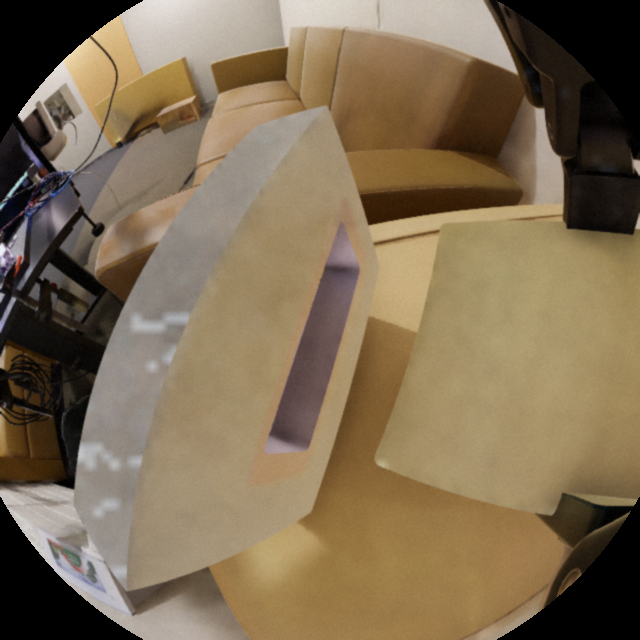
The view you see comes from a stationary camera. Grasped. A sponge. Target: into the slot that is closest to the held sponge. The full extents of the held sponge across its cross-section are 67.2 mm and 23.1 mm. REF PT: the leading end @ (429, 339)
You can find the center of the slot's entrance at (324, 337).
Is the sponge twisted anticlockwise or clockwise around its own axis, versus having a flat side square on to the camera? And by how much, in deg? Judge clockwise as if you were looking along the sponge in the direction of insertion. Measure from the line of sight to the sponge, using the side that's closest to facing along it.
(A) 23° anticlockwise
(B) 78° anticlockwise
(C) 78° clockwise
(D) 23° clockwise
D
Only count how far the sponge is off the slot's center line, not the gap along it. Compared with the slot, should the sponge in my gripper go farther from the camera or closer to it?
It should go farther from the camera.
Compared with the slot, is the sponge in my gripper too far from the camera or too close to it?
It's too close to the camera.
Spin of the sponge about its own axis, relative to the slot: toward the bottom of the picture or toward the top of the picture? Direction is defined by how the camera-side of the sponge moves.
Up
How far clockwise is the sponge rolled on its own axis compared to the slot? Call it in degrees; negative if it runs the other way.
2
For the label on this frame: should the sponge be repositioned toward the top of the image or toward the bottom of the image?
Bottom
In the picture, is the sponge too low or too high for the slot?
It's too high in the picture.
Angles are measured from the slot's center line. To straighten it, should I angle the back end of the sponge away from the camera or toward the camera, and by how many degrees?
Away from the camera, 18 degrees
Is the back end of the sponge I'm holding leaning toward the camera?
Yes.
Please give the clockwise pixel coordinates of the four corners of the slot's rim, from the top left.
(341, 218), (360, 268), (308, 450), (262, 454)
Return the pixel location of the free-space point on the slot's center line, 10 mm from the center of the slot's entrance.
(355, 342)
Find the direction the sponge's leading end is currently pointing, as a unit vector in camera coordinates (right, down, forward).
[-0.73, -0.08, 0.68]
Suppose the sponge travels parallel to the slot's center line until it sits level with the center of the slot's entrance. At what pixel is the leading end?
(325, 324)
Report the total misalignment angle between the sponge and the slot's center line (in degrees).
18°
